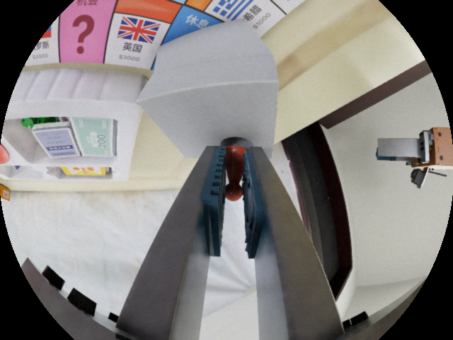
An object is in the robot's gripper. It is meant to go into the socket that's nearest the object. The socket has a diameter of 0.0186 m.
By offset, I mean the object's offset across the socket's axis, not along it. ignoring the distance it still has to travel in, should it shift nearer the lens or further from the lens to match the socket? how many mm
further from the lens, 2 mm
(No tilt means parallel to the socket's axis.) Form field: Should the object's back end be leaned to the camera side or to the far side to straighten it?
The back end should be leaned 13° to the camera side.
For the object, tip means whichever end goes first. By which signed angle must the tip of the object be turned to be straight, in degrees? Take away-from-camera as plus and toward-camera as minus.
+13°
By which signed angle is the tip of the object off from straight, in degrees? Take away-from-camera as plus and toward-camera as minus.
-13°
